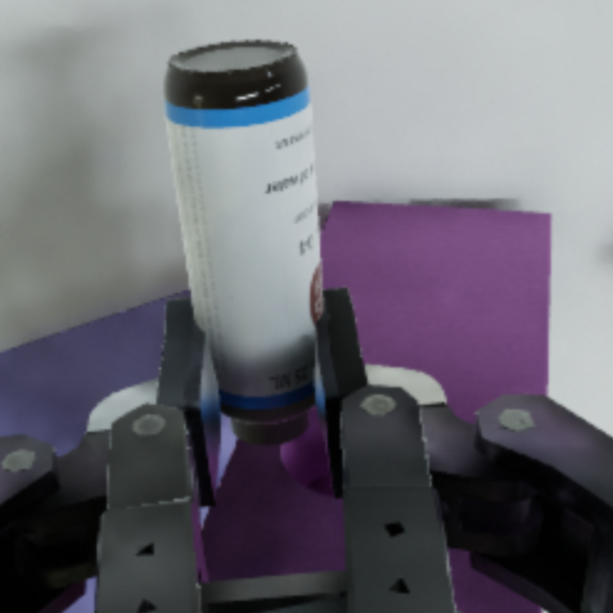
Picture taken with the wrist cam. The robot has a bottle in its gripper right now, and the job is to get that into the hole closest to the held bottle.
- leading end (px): (270, 421)
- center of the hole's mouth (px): (349, 446)
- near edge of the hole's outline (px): (355, 498)
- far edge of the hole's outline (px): (344, 401)
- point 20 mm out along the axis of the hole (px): (347, 371)
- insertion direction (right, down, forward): [0.07, 0.79, 0.61]
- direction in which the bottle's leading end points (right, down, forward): [0.08, 0.85, 0.52]
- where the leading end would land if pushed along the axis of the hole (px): (273, 454)
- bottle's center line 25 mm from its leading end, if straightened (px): (260, 319)

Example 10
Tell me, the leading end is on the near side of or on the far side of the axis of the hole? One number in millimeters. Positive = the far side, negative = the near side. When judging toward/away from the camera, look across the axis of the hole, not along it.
-0.9

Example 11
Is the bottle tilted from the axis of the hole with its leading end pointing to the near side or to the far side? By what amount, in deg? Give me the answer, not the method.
near side, 6°

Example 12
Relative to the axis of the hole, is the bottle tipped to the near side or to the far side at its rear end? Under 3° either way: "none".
far side
